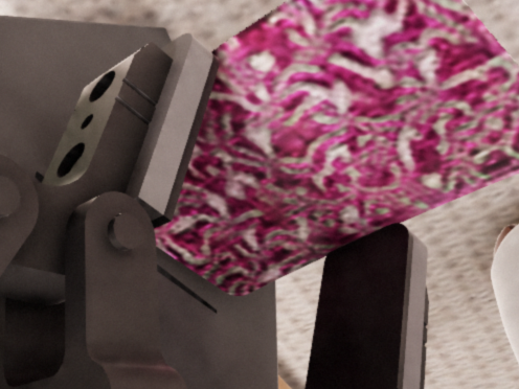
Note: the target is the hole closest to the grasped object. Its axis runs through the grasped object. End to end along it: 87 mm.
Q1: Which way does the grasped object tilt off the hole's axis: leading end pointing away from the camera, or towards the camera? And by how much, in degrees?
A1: 7.8° away
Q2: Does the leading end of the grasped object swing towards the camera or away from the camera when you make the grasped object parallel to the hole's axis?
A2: towards
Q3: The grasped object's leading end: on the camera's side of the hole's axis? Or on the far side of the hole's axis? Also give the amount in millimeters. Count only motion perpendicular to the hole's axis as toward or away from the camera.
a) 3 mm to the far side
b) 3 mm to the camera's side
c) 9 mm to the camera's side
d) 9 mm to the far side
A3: a
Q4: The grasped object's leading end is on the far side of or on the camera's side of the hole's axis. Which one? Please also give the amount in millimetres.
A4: 3 mm to the far side
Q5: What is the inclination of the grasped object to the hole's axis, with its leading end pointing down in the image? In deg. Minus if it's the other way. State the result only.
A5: -1.1
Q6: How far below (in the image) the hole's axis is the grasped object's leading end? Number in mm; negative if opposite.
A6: 0
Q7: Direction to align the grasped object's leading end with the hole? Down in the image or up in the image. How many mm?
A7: 0 mm
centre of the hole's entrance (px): [133, 249]
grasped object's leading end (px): [148, 239]
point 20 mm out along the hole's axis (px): [201, 210]
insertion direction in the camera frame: [-0.76, 0.46, 0.45]
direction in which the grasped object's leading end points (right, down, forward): [-0.71, 0.42, 0.57]
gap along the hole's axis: 3 mm
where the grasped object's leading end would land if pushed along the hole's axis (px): [139, 245]
